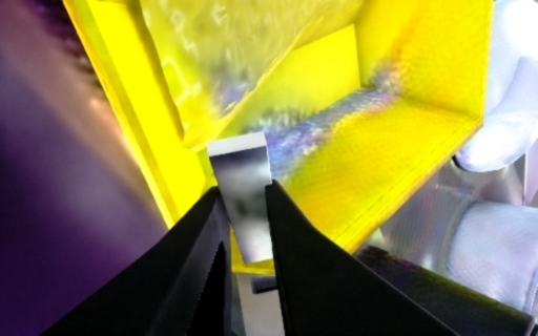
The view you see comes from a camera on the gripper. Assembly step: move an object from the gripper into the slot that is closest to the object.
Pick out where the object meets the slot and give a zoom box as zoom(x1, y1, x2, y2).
zoom(180, 150, 350, 320)
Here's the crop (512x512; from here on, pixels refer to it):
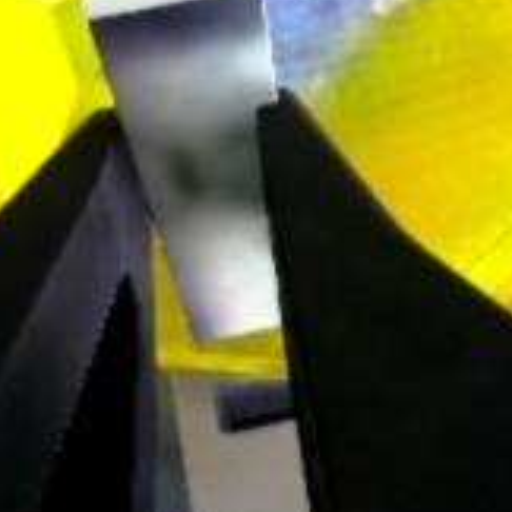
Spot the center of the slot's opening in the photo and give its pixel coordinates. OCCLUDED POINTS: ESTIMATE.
x=270, y=397
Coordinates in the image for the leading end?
x=245, y=313
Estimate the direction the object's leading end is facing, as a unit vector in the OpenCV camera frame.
[0.08, 0.64, 0.77]
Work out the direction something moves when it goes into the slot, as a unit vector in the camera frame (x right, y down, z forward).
[0.04, 0.47, 0.88]
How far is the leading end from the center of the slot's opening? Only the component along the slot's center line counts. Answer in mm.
Can't tell exactly when looking along the axis: probably 19 to 35 mm. A look from the side would help.
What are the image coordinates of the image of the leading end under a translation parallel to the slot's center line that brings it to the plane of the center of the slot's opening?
x=258, y=369
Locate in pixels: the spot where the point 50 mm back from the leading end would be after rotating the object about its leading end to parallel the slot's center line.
x=202, y=135
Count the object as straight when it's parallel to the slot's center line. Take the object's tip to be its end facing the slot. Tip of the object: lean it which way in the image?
Left
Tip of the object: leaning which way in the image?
Right
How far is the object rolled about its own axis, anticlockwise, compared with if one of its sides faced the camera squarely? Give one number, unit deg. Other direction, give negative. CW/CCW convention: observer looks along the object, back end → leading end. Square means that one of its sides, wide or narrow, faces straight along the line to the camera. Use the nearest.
-1.5
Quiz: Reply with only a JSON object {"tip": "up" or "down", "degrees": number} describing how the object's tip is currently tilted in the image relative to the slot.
{"tip": "down", "degrees": 11.3}
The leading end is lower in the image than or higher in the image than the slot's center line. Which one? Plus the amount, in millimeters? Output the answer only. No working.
higher, 3.8 mm
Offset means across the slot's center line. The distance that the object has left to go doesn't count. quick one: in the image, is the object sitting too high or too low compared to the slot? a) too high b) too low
a
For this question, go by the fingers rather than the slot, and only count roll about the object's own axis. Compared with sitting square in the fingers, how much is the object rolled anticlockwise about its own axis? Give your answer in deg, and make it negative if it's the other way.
6.0
